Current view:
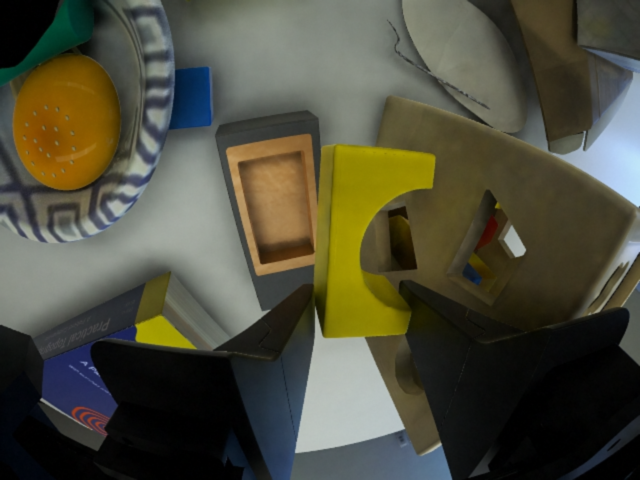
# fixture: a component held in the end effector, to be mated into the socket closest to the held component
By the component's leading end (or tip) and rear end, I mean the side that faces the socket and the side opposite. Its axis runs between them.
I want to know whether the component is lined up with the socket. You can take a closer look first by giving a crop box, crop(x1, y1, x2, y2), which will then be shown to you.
crop(120, 0, 460, 340)
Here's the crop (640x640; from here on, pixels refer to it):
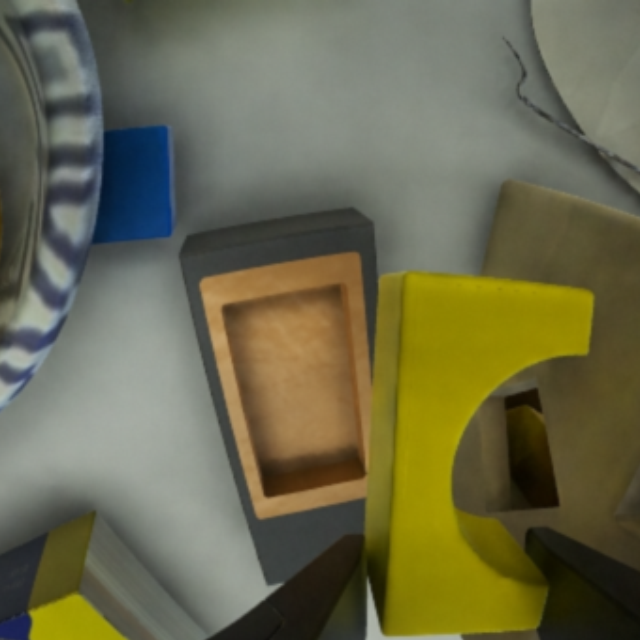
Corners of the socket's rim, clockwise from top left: [219, 304], [347, 282], [367, 477], [264, 498]
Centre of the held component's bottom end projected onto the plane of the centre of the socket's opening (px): [386, 343]

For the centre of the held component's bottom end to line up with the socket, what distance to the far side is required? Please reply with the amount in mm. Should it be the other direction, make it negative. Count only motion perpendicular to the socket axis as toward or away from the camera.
5.5
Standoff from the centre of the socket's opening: 44.4 mm

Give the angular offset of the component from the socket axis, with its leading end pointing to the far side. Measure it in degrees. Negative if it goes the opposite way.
18
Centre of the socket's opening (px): [300, 400]
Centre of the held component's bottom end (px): [441, 428]

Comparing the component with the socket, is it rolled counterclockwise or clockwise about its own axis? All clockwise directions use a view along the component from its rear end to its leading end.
Clockwise

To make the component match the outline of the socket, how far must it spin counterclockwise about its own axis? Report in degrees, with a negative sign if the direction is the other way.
11
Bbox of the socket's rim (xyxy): [219, 282, 367, 498]
